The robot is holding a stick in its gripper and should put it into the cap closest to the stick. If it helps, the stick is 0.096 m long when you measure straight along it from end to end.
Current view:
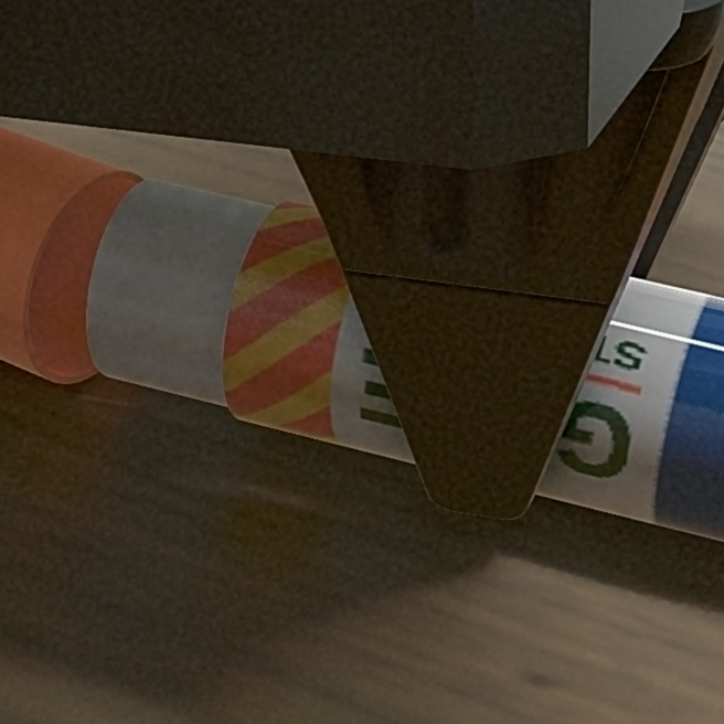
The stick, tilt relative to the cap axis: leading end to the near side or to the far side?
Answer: Near side
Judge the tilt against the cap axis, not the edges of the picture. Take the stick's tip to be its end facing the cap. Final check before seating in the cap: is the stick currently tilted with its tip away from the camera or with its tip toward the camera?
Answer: It is tilted with its tip 10° toward the camera.
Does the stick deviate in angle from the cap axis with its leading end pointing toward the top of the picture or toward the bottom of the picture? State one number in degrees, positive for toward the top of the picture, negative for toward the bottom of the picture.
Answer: -7
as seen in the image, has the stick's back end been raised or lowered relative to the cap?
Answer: it's been raised.
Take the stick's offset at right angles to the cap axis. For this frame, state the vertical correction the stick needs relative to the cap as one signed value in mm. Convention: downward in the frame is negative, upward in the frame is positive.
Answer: -1.6 mm
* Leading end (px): (132, 278)
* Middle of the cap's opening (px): (97, 278)
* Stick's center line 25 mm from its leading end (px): (324, 324)
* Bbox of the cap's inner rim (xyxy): [28, 179, 160, 377]
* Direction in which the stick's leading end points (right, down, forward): [-0.95, -0.23, 0.22]
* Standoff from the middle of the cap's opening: 5.0 mm
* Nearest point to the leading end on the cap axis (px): (129, 291)
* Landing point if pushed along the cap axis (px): (99, 265)
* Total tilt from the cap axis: 12°
